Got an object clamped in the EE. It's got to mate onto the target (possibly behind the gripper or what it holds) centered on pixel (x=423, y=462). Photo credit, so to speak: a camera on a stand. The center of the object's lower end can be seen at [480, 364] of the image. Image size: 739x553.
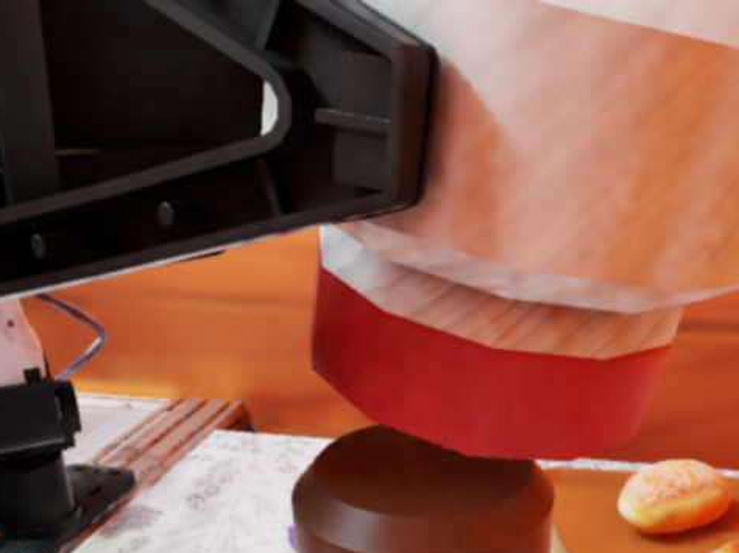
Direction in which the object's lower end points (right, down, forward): [-0.20, 0.82, 0.53]
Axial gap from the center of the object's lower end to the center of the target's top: 17.3 mm
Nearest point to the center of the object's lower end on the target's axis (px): [423, 368]
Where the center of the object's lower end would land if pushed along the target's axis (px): [477, 456]

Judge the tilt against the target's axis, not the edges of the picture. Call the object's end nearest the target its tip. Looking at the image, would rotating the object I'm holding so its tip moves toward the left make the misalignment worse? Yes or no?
Yes

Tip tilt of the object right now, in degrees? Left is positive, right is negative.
+11°

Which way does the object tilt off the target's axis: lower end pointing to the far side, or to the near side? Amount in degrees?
Far side, 8°

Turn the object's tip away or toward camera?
toward

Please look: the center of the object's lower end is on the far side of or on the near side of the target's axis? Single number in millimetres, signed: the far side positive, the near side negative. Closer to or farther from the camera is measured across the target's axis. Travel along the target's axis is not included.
2.4

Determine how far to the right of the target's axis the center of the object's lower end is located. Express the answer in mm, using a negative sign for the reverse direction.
9.5

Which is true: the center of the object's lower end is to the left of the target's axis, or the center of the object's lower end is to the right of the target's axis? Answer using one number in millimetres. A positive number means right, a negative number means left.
9.5
